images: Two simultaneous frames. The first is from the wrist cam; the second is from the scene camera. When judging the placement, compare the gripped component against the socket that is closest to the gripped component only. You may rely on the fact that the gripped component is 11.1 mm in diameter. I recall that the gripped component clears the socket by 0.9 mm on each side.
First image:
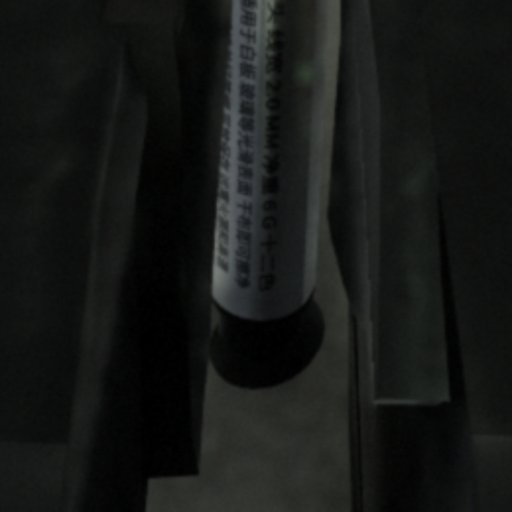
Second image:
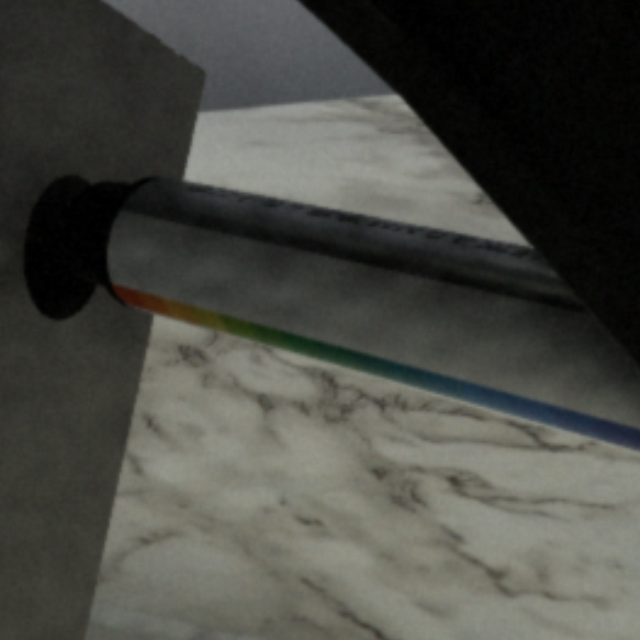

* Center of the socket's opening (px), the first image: [267, 336]
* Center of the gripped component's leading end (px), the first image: [260, 329]
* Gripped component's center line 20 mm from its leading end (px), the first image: [264, 187]
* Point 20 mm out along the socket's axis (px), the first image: [217, 207]
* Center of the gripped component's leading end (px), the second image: [97, 230]
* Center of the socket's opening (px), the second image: [66, 248]
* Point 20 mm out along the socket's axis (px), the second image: [270, 269]
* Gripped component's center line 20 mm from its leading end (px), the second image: [267, 271]
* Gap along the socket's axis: 3.5 mm
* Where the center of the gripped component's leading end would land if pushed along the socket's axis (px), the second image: [64, 227]
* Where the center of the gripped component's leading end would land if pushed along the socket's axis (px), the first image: [268, 351]

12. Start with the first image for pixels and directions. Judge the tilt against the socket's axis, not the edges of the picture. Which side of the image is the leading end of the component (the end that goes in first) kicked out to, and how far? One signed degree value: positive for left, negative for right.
16°

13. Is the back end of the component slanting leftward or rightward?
It slants rightward.

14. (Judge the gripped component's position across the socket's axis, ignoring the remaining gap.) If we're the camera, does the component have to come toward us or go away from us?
away from us

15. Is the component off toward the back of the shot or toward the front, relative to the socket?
Toward the front

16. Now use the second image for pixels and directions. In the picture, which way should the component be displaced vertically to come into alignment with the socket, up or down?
Down

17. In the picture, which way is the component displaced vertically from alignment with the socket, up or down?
Up

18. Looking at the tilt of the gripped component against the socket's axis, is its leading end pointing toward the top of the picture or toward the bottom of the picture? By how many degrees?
6° up

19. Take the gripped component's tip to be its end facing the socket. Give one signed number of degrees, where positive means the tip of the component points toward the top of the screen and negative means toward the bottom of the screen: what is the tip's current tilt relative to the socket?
6
